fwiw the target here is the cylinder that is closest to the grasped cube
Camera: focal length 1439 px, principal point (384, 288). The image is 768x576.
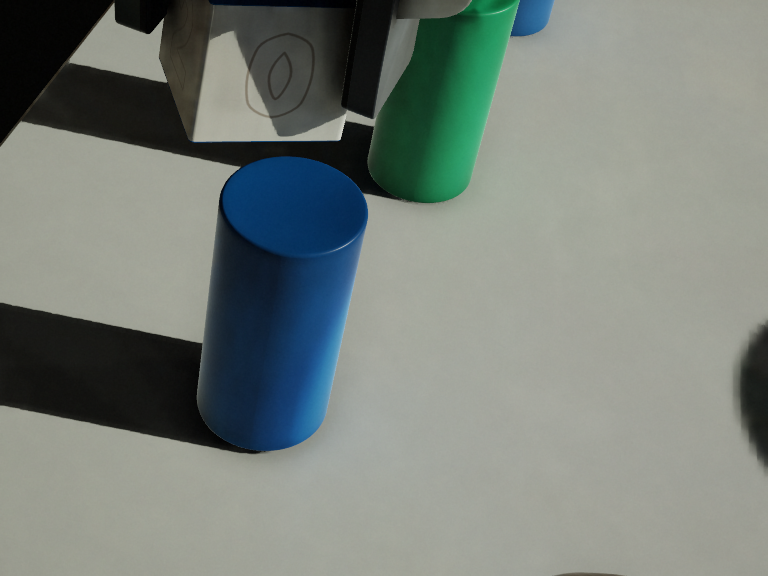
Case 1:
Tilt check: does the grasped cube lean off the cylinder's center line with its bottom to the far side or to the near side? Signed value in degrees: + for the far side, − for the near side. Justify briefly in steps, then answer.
If it were straight, the grasped cube would be seen about 52° from end-on
It's seen about 57° from end-on
Its back end leans 57 - 52 = 5° to the far side, so its bottom points to the near side
So: -5

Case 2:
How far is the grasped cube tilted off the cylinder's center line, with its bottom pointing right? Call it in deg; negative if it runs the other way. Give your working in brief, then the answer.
Bottom at (248, 97)
20 mm back along its center line: (263, 8)
If it were straight, that would be at (257, 12)
The difference has a component of 5.2 px right
At about 5.42 px/mm, that's 5.2 / 5.42 = 1.0 mm
Its back end leans asin(1.0 / 20) = 3° that way, so its bottom points left
So: -3

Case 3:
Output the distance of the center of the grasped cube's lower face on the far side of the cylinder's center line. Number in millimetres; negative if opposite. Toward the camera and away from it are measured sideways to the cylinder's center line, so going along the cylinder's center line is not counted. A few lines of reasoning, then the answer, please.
Bottom at (248, 97), cylinder at (294, 203)
Gap along the axis ≈ 15.1 mm
Pushed straight on, it lands at (241, 156)
Its miss has a component of 39.0 px to the far side
Scale that way ≈ 3.28 px/mm
Offset = 39.0 / 3.28 = 11.9 mm
So: 11.9
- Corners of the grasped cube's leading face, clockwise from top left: (158, 55), (303, 57), (341, 141), (186, 142)
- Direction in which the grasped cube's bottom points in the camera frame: [-0.20, 0.75, 0.63]
